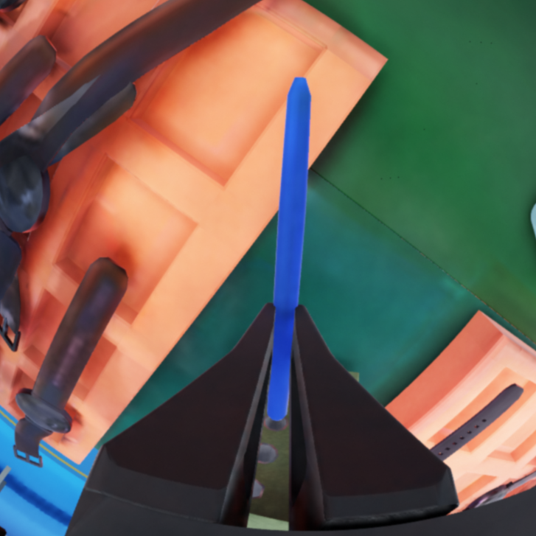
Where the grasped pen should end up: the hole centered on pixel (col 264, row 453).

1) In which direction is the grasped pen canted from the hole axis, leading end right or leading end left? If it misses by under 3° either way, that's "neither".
neither
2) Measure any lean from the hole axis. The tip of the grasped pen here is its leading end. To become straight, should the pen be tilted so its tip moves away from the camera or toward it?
It should be tilted so its tip moves toward the camera.
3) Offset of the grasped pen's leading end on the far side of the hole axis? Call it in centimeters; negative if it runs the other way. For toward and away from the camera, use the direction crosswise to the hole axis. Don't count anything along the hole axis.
0.92
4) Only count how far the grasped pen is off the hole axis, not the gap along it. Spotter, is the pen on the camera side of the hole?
No
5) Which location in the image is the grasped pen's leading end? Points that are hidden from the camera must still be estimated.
[276, 415]
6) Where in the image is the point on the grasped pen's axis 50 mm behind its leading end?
[284, 316]
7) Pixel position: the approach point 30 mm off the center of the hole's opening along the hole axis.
[268, 407]
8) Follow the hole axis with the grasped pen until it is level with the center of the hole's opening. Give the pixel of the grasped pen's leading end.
[274, 437]
